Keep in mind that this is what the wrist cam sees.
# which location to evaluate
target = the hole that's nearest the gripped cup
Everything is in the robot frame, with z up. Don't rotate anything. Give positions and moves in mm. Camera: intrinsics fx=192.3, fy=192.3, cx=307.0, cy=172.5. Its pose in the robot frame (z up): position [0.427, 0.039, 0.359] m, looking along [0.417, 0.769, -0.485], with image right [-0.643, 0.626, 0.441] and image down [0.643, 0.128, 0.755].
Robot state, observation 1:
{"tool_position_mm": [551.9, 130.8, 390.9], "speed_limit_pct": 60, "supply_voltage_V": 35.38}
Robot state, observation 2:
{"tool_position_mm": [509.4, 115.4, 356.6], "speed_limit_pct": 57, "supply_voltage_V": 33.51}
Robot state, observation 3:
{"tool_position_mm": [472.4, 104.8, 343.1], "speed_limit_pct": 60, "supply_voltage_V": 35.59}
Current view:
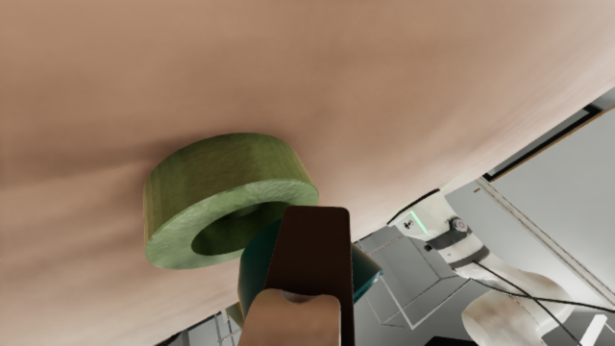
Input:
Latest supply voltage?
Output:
35.59 V
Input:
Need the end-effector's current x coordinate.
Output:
472.4
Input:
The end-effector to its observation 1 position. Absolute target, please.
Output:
[551.9, 130.8, 390.9]
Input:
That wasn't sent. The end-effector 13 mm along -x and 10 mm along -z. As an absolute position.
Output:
[459.4, 104.8, 333.1]
